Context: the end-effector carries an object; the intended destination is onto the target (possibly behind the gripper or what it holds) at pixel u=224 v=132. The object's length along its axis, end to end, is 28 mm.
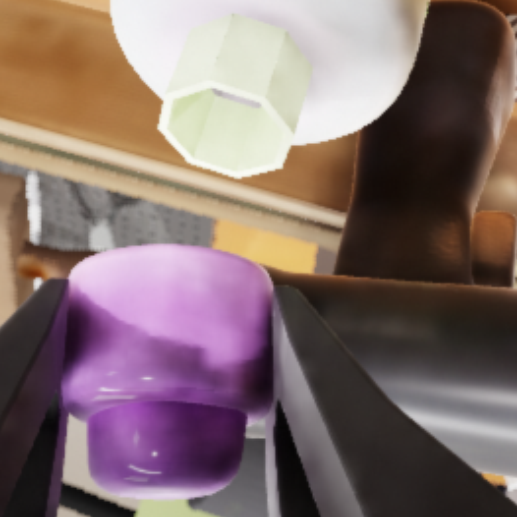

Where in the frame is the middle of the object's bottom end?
[170, 279]
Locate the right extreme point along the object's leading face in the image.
[270, 285]
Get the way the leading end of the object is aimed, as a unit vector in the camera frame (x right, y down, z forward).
[0.01, -0.92, 0.39]
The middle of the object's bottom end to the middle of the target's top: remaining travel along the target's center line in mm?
30.8 mm
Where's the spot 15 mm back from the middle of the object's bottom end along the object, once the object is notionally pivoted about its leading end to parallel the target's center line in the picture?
[135, 378]
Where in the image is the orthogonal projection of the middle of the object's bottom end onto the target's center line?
[167, 295]
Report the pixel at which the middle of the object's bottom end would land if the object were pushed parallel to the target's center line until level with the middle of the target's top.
[228, 114]
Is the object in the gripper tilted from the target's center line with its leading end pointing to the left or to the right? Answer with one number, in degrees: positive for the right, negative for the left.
-17
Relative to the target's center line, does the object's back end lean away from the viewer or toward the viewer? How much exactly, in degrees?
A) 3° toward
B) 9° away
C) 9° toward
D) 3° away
B
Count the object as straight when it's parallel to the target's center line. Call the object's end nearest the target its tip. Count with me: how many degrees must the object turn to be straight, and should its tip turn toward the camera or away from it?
9 degrees, away from the camera.
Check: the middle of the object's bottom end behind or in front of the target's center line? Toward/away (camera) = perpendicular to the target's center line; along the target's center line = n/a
in front
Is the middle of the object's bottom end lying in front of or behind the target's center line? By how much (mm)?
4.4 mm in front
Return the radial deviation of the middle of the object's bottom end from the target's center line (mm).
4.4
